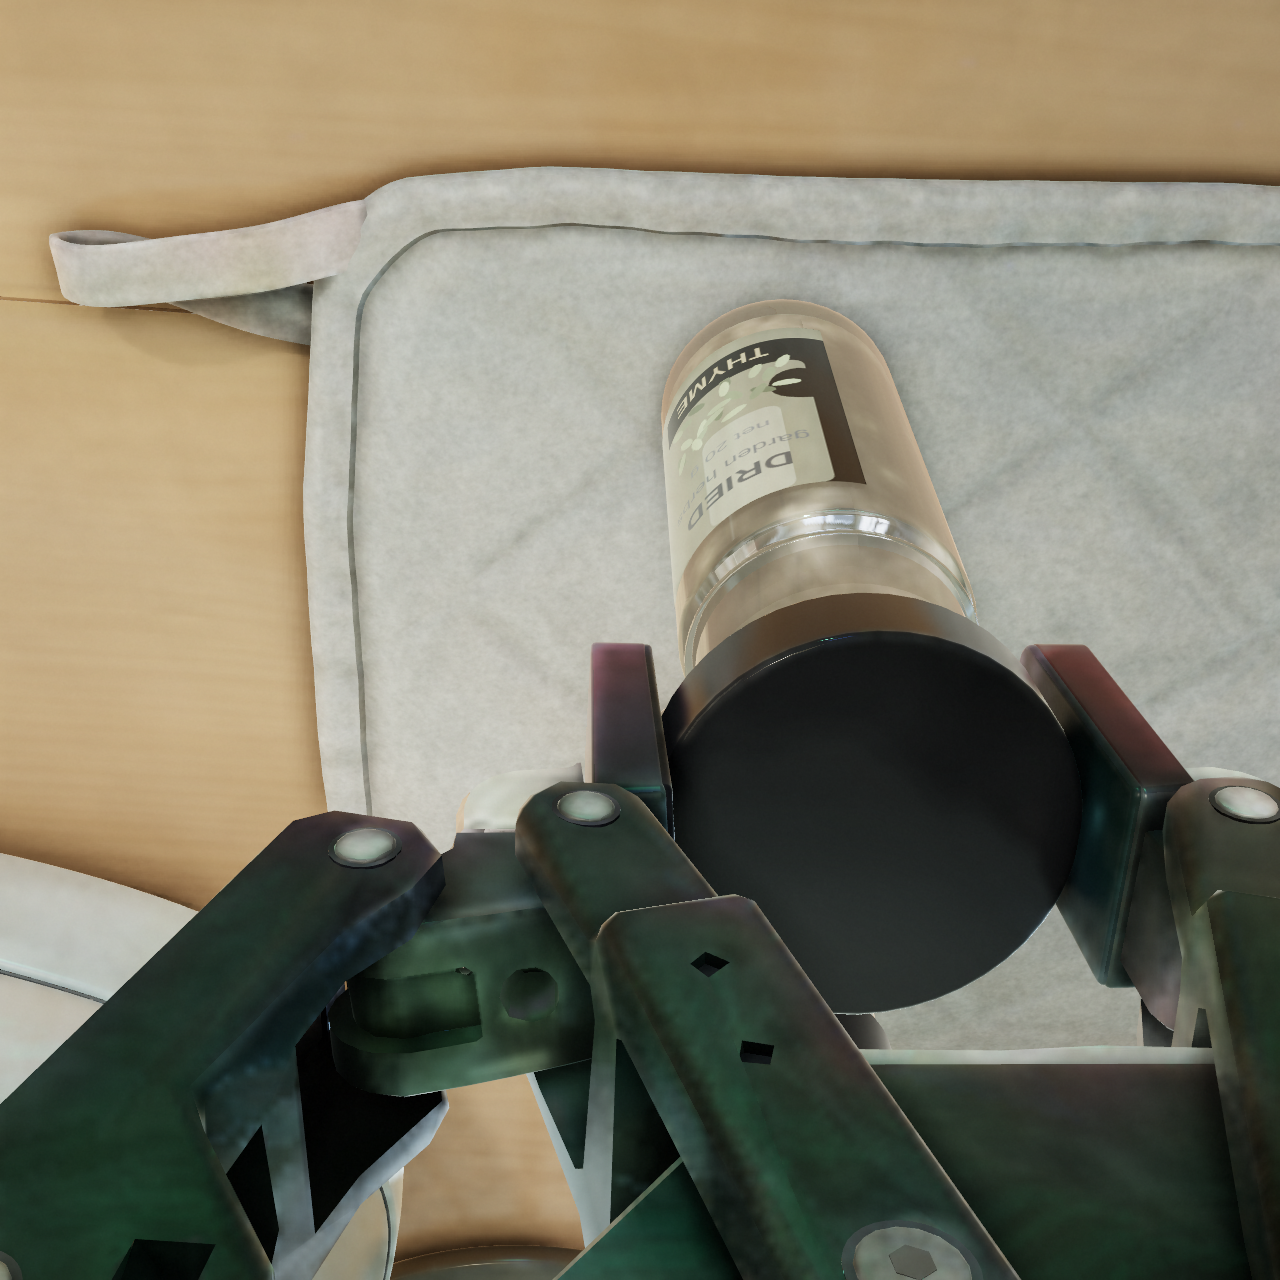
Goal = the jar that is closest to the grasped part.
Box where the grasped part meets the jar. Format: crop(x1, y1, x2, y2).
crop(390, 190, 1150, 950)
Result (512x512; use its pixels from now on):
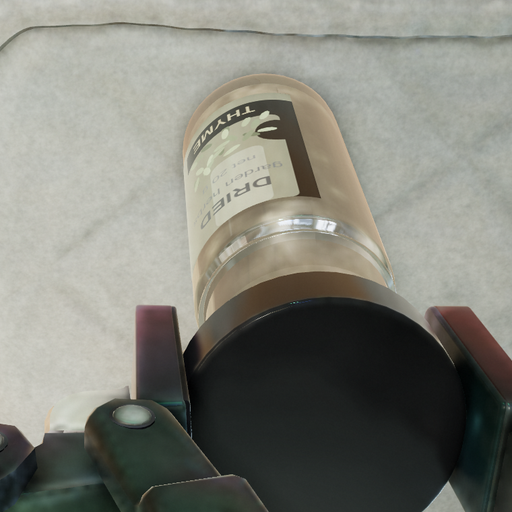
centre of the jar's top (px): (304, 346)
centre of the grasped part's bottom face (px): (310, 400)
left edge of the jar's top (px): (209, 366)
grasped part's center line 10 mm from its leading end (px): (321, 432)
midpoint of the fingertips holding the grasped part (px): (294, 352)
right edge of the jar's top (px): (401, 326)
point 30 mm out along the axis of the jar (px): (328, 457)
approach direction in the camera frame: [-0.02, -0.56, 0.83]
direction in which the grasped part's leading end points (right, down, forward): [-0.03, -0.37, 0.93]
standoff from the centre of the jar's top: 28.4 mm
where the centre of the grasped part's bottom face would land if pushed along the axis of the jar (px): (288, 299)
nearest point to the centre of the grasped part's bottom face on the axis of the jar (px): (327, 450)
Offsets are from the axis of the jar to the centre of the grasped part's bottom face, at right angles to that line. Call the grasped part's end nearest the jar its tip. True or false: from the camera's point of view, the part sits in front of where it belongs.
True
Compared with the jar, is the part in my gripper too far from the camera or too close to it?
It's too close to the camera.
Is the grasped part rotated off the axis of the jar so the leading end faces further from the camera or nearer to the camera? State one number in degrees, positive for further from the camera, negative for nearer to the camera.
11
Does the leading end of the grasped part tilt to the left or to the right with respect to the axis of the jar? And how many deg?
4° left
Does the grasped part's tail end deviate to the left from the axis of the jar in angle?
no
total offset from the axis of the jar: 11.1 mm
